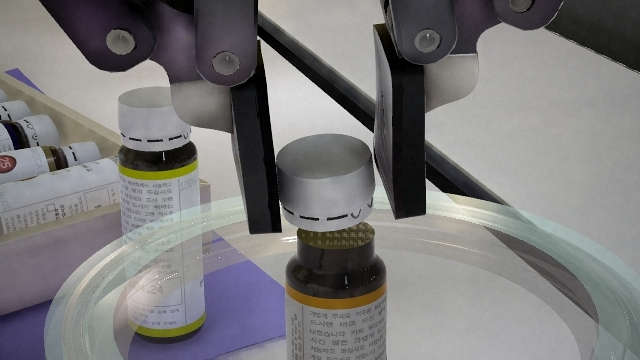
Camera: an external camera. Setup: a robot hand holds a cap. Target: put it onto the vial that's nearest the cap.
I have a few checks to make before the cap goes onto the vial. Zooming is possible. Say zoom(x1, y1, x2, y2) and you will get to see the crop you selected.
zoom(260, 130, 430, 300)
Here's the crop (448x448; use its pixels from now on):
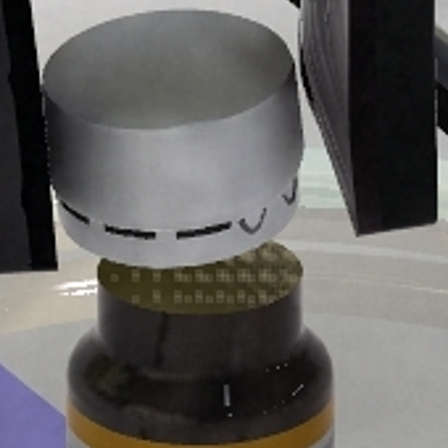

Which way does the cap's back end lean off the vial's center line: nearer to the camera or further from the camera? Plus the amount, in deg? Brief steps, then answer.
If it were straight, the cap would be seen about 66° from end-on
It's seen about 59° from end-on
Its back end leans 66 - 59 = 7° nearer to the camera, so its leading end points further from the camera
So: nearer, 7°

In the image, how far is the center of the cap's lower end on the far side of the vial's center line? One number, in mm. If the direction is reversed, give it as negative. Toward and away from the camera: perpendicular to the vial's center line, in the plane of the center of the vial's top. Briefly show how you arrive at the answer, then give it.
Leading end at (178, 203), vial at (199, 270)
Gap along the axis ≈ 8.8 mm
Pushed straight on, it lands at (179, 297)
Its miss has a component of 27.1 px nearer to the camera
Scale that way ≈ 4.85 px/mm
Offset = 27.1 / 4.85 = 5.6 mm
So: -5.6

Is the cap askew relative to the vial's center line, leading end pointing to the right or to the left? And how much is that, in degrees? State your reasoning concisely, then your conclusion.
Leading end at (178, 203)
10 mm back along its center line: (169, 102)
If it were straight, that would be at (178, 94)
The difference has a component of 8.2 px to the left
At about 11.91 px/mm, that's 8.2 / 11.91 = 0.7 mm
Its back end leans asin(0.7 / 10) = 4° that way, so its leading end points to the right
So: right, 4°

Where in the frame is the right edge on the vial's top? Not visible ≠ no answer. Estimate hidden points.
(303, 269)

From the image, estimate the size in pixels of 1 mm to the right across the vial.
11.3

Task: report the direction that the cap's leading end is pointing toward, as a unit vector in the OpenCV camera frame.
[0.08, 0.87, 0.50]
